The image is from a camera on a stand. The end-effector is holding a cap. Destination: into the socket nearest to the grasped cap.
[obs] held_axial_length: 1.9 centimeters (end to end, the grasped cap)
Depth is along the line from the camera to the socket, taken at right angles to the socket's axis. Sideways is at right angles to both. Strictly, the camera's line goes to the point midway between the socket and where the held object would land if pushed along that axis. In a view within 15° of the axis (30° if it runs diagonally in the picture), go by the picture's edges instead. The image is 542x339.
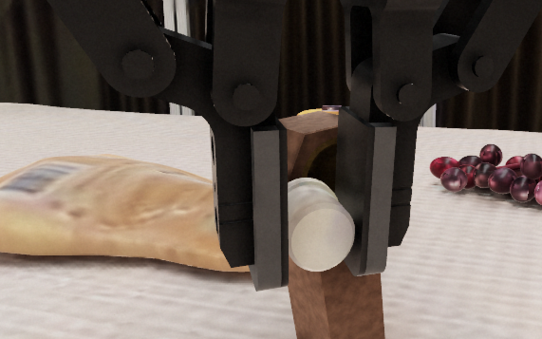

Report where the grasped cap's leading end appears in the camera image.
(303, 210)
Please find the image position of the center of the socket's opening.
(341, 182)
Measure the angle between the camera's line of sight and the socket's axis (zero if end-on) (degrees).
34°
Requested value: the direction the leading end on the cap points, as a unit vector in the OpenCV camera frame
[-0.39, -0.25, 0.89]
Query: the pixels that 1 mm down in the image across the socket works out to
3.6
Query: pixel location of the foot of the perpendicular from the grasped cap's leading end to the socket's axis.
(349, 186)
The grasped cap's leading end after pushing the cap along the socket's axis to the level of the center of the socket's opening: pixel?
(295, 206)
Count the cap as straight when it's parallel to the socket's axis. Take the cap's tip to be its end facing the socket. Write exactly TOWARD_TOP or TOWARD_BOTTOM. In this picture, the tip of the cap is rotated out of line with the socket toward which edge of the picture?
TOWARD_TOP
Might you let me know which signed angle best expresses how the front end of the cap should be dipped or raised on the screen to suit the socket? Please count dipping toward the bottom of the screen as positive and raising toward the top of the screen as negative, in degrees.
+11°
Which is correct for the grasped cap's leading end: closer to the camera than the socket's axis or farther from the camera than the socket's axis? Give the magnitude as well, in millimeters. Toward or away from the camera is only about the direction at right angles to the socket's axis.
Closer, 10 mm
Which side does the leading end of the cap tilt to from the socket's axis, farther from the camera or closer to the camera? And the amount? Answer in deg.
Farther, 10°
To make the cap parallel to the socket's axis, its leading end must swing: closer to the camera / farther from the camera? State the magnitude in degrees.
Closer, 10°
